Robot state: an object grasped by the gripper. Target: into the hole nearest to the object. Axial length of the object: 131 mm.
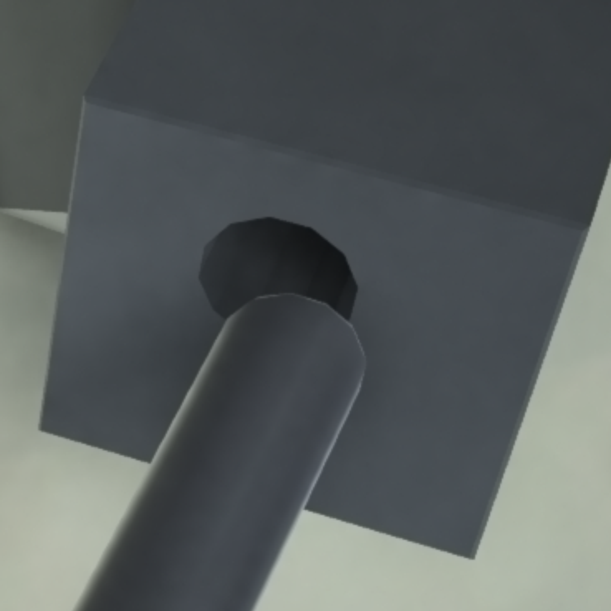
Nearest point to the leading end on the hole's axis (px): (217,418)
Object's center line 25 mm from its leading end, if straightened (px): (206,566)
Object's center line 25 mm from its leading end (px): (186,568)
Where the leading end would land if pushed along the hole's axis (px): (357,202)
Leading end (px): (300,340)

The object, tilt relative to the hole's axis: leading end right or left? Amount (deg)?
Right, 3 deg

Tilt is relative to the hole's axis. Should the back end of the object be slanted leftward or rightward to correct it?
It should be slanted rightward.

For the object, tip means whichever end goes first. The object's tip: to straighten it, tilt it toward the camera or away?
Away, by 2°.

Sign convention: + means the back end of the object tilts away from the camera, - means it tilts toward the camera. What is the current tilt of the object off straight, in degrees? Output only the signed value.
+2

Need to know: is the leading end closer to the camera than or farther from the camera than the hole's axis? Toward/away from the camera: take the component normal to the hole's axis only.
Closer

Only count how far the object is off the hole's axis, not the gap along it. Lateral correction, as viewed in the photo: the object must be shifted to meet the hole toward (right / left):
Left

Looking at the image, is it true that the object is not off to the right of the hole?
No
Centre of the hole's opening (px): (277,282)
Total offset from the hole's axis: 0.011 m
